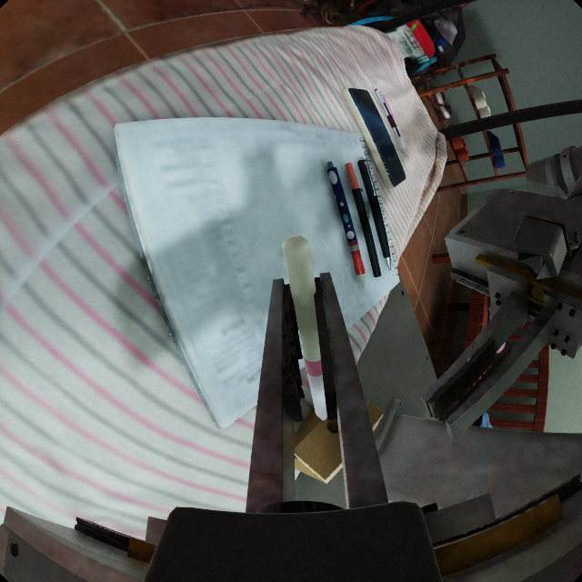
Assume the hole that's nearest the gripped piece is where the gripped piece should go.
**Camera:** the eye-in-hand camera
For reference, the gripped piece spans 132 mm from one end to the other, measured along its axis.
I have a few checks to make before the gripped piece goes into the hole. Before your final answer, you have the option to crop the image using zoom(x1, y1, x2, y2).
zoom(280, 360, 380, 460)
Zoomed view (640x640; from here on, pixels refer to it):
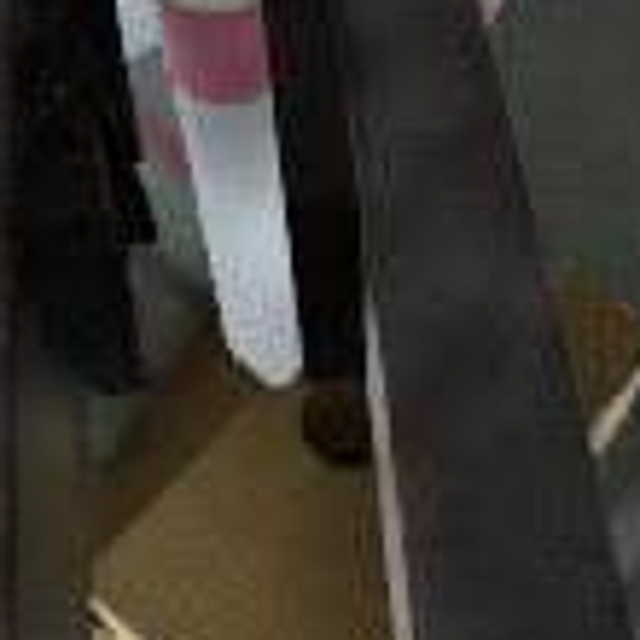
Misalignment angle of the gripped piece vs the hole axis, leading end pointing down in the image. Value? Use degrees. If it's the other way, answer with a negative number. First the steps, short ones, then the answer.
Leading end at [278, 373]
50 mm back along its center line: [242, 134]
If it were straight, that would be at [257, 197]
The difference has a component of 66.1 px up in the image
At about 11.54 px/mm, that's 66.1 / 11.54 = 5.7 mm
Its tail end leans asin(5.7 / 50) = 7° that way, so its leading end points down in the image
Answer: +7
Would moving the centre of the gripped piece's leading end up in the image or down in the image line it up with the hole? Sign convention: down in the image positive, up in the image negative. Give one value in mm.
+2.4
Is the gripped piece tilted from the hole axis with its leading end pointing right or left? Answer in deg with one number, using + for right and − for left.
+1
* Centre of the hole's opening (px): [352, 420]
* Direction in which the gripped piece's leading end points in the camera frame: [0.15, 0.75, 0.65]
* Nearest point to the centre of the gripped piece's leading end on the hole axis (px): [353, 389]
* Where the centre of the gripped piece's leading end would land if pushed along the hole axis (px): [282, 405]
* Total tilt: 7°
